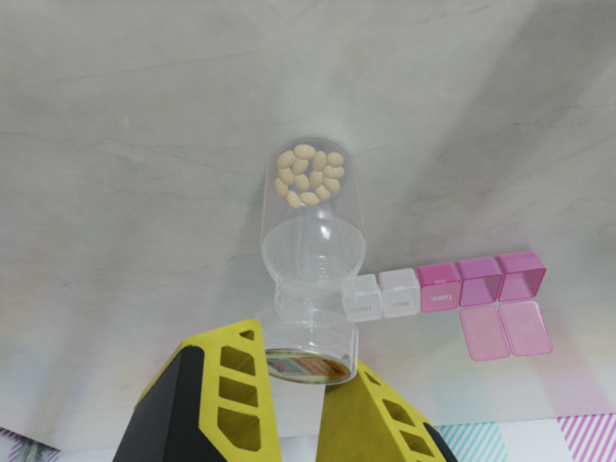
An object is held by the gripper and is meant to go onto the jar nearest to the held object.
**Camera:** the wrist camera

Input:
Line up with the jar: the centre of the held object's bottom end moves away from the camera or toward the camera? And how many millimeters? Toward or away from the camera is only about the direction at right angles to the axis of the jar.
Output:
away, 12 mm
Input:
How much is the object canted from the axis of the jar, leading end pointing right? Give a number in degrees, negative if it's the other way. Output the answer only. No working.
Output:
8
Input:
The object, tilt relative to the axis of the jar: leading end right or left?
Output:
right
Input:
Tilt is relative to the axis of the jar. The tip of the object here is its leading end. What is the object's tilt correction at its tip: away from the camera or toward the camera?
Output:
The tip needs 6° away from the camera.
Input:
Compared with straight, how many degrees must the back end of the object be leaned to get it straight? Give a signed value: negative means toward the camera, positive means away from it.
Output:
-6°
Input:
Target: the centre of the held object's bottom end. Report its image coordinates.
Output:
(305, 328)
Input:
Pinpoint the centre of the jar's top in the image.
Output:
(316, 309)
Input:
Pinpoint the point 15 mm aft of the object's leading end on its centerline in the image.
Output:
(300, 369)
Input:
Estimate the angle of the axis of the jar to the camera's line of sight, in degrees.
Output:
59 degrees
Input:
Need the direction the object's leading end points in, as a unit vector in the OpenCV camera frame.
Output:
[0.12, -0.80, 0.59]
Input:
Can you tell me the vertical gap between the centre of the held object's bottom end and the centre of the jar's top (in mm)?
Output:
15 mm
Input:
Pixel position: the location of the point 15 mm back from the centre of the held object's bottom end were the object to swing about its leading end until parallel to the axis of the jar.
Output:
(306, 367)
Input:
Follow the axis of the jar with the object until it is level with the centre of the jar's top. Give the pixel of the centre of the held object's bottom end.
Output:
(305, 294)
